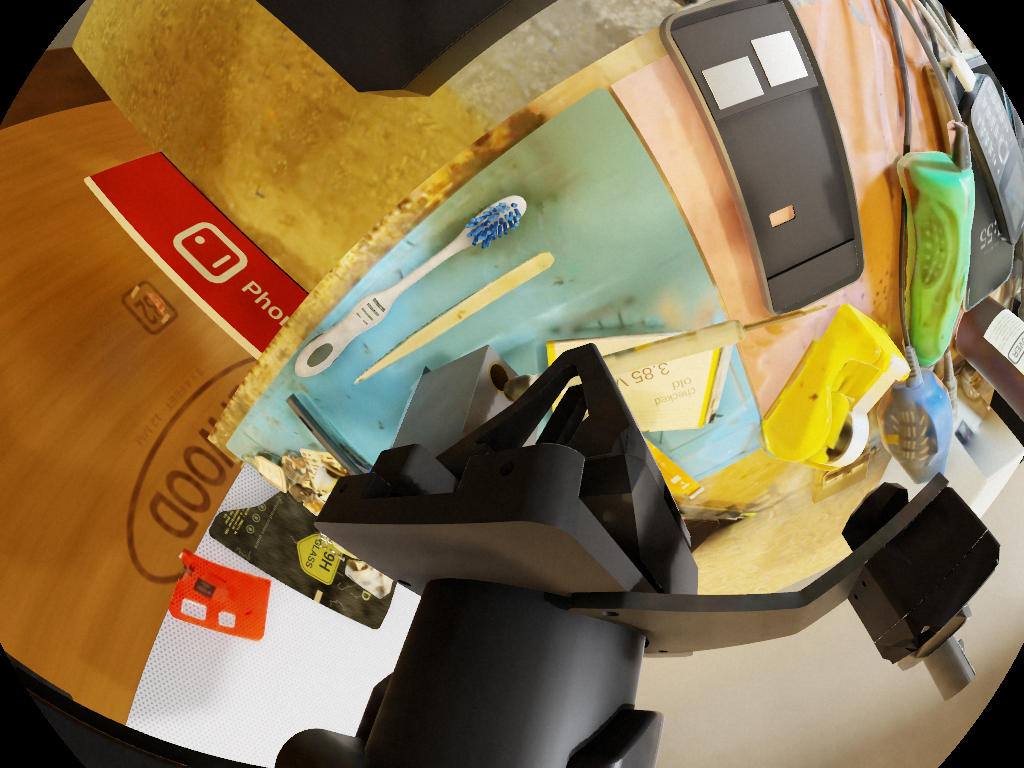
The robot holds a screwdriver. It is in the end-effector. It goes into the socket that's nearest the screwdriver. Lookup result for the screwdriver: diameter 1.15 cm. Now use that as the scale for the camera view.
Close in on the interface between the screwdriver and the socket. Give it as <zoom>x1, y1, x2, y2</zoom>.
<zoom>460, 330, 560, 430</zoom>
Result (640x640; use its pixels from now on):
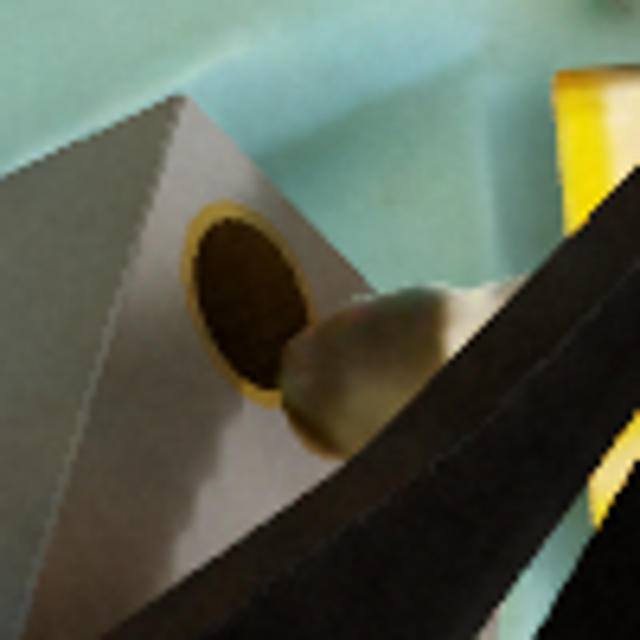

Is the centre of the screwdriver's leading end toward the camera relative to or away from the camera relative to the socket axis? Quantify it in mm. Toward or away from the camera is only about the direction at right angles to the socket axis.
Away, 2.4 mm

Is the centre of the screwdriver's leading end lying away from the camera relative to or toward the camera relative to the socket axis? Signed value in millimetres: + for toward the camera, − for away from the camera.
-2.4

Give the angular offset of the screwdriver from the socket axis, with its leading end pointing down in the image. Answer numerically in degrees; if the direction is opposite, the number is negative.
-4
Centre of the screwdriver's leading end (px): [318, 396]
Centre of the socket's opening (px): [253, 303]
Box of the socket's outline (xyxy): [193, 218, 310, 390]
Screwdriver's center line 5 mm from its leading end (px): [377, 381]
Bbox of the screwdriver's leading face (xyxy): [275, 328, 360, 465]
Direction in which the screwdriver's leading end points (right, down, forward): [-0.80, 0.22, 0.56]

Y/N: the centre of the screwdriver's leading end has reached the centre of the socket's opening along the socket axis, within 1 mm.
Yes
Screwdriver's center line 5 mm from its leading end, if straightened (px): [376, 376]
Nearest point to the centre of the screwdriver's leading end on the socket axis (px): [261, 300]
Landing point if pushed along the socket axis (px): [310, 399]
